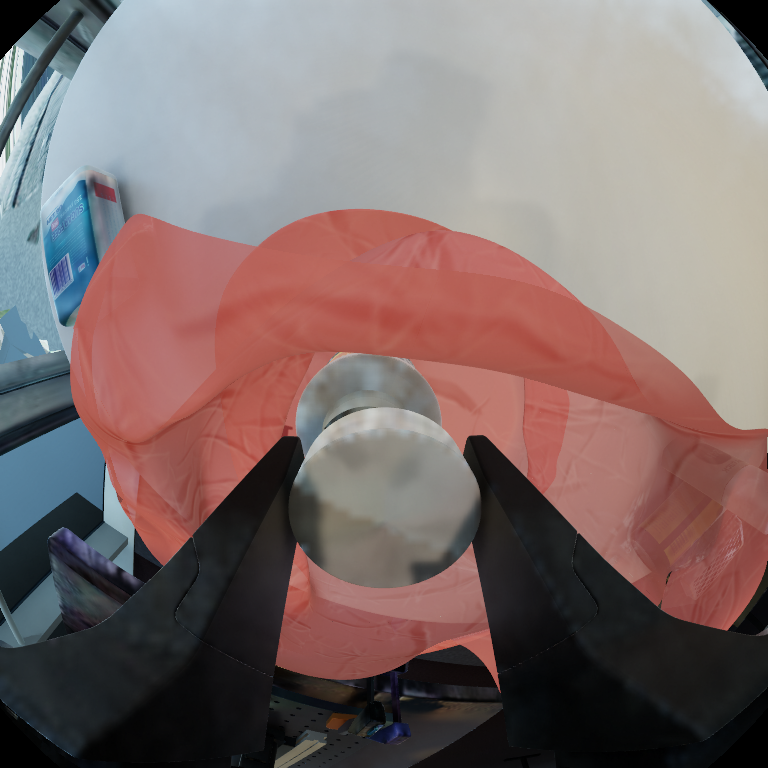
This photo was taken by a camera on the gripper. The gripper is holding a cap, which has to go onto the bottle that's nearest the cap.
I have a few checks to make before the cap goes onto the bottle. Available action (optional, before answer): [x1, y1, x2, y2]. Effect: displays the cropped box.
[260, 310, 500, 550]
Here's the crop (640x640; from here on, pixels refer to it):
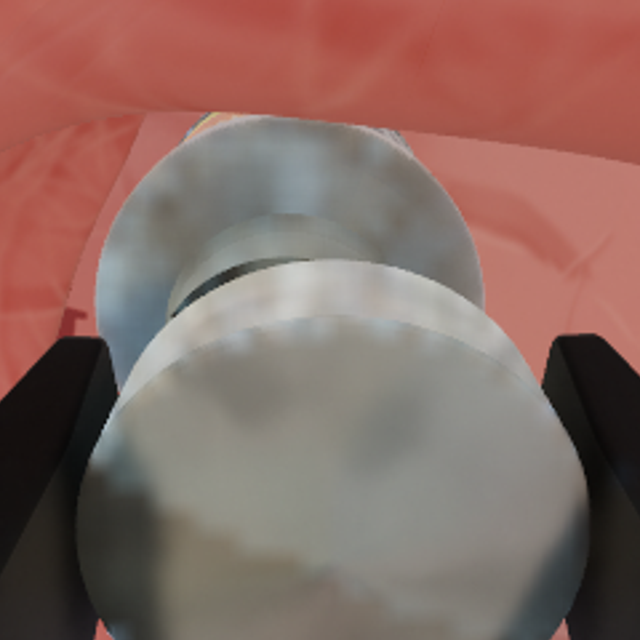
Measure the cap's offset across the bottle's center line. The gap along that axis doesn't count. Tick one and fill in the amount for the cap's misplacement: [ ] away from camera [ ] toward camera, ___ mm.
Toward camera, 2.6 mm
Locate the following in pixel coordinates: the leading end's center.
(331, 473)
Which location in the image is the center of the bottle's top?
(285, 387)
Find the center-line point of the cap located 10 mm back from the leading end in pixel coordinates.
(333, 532)
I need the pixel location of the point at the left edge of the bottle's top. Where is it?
(151, 385)
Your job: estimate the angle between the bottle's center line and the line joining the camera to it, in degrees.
23
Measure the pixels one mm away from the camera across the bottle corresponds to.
7.9
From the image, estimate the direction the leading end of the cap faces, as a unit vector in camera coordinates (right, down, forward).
[-0.02, -0.20, 0.98]
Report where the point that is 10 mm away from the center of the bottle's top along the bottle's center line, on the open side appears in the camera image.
(284, 424)
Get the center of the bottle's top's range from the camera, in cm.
10.7 cm
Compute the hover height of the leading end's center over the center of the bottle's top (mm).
25.5
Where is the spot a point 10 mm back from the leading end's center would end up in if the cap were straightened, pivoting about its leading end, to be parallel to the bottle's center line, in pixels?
(334, 532)
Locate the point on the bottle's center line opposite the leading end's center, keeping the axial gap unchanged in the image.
(280, 498)
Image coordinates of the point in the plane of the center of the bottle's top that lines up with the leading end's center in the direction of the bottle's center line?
(325, 366)
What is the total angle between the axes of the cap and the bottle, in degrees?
0
